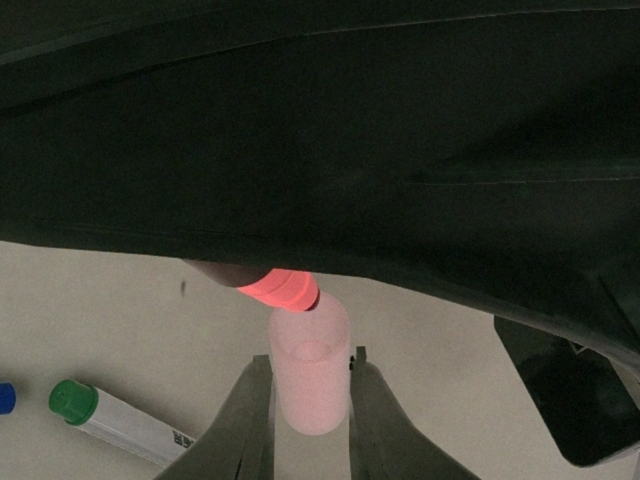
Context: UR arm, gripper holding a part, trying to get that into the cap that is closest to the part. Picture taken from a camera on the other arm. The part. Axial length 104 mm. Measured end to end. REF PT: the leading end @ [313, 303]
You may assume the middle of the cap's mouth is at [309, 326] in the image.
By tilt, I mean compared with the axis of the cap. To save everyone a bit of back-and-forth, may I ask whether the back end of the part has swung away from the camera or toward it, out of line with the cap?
Toward

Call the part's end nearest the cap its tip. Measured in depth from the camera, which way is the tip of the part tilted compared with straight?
Away from the camera

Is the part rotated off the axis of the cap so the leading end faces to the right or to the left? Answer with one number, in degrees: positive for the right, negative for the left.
17.3

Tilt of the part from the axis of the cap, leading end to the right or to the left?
right

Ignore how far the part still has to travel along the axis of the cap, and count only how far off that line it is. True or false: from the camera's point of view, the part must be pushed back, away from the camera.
False

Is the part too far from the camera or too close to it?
Too far from the camera, by 2.1 mm.

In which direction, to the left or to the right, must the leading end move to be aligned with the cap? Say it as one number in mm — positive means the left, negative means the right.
0.8

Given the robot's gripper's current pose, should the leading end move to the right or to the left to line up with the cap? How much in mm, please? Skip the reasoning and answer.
0.8 mm left

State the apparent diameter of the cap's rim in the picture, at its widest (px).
70

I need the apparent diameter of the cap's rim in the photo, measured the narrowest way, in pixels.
65

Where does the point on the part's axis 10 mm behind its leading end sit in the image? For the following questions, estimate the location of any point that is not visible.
[290, 284]

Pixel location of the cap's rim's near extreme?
[311, 360]

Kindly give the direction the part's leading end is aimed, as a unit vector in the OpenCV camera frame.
[0.30, 0.35, 0.89]

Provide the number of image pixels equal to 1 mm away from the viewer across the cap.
6.1

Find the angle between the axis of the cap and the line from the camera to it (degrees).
22.3

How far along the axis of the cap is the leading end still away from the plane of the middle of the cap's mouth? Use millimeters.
3.8 mm

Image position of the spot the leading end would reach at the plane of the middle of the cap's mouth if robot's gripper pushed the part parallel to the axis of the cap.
[313, 313]
